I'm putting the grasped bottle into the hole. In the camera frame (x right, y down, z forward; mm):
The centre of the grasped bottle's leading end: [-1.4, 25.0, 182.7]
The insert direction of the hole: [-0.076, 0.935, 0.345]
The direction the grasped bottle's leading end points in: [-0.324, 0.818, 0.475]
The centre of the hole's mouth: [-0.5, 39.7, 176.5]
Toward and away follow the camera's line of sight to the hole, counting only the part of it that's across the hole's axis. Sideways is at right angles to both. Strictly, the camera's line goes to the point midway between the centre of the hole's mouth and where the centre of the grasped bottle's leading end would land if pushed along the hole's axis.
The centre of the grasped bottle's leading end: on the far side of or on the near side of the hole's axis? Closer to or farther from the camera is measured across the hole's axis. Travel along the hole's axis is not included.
Far side
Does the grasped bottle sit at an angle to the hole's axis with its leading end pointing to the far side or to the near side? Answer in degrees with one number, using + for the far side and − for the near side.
9.1
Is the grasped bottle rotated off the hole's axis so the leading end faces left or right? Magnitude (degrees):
15.0° left
